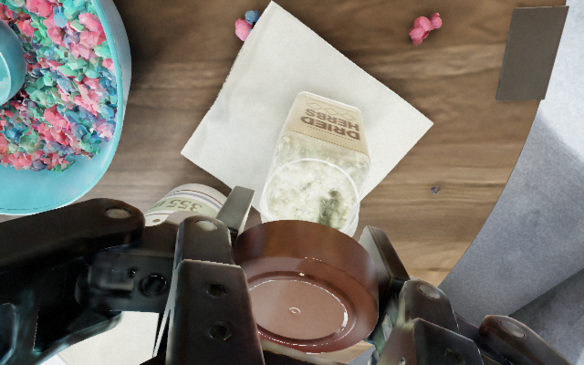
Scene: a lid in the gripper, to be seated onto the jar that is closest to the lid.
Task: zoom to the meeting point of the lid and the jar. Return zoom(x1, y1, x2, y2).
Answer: zoom(210, 70, 500, 360)
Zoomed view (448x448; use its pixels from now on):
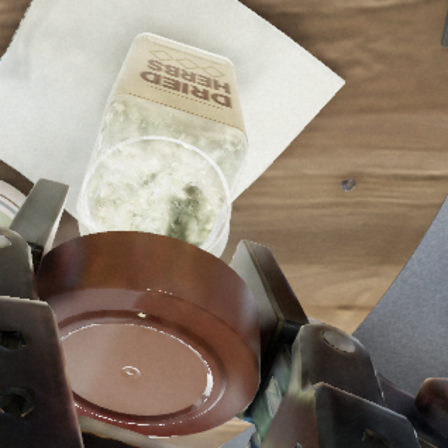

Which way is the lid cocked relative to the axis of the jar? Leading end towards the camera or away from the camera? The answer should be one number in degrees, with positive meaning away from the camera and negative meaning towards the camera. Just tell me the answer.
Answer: -10

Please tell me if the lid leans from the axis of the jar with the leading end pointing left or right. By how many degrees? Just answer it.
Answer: Right, 1 degree

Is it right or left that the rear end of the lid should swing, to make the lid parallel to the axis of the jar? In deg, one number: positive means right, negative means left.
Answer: 1

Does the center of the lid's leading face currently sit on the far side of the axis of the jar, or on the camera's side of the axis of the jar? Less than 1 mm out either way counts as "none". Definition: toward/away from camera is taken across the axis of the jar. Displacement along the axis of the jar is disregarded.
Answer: Camera's side

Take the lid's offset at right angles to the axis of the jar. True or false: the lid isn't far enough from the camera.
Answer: True
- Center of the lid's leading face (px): [139, 315]
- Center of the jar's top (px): [152, 226]
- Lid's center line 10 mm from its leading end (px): [132, 360]
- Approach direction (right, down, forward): [0.11, -0.46, 0.88]
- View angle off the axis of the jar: 33 degrees
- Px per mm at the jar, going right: 4.0
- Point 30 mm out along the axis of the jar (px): [141, 305]
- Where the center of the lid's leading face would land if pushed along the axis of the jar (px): [153, 217]
